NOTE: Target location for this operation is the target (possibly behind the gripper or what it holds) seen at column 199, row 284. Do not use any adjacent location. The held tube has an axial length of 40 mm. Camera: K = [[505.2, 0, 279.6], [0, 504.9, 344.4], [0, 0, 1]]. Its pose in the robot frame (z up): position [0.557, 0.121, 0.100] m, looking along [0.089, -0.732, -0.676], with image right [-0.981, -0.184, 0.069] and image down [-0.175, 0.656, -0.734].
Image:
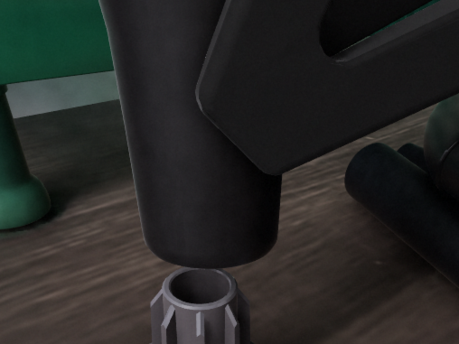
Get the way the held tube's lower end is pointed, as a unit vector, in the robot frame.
[-0.06, 0.12, -0.99]

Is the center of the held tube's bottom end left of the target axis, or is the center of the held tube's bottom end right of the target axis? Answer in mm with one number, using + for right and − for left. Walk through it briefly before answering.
Lower end at (212, 242), target at (199, 284)
Gap along the axis ≈ 10.9 mm
Pushed straight on, it lands at (213, 292)
Its miss has a component of 13.1 px right
Scale that way ≈ 5.34 px/mm
Offset = 13.1 / 5.34 = 2.5 mm
So: 2.5

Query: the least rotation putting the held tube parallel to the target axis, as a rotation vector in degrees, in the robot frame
[-7, -3, 0]

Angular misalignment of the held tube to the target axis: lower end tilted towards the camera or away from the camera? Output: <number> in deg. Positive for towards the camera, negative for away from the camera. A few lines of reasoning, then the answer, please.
If it were straight, the held tube would be seen about 59° from end-on
It's seen about 66° from end-on
Its upper end leans 66 - 59 = 7° away from the camera, so its lower end points towards the camera
So: 7

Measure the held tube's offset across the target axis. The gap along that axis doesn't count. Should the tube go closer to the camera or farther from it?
Farther

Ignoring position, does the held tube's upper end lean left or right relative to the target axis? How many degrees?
Left, 1°

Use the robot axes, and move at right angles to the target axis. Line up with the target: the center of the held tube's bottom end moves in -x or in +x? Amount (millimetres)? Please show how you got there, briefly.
Move right ≈ -2.5 mm, along [-0.95, -0.31, 0.00]
Move away from the camera ≈ 2.7 mm, along [0.31, -0.95, 0.00]
x: -2.5 × -0.95 + 2.7 × 0.31 = 3.2 mm
So: +x, 3.2 mm

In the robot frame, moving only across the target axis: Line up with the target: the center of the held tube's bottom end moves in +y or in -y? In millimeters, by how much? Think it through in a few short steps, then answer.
Move right ≈ -2.5 mm, along [-0.95, -0.31, 0.00]
Move away from the camera ≈ 2.7 mm, along [0.31, -0.95, 0.00]
y: -2.5 × -0.31 + 2.7 × -0.95 = -1.8 mm
So: -y, 1.8 mm

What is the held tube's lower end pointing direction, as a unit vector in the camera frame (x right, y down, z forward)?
[-0.03, 0.82, 0.57]

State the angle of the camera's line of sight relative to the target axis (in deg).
54°
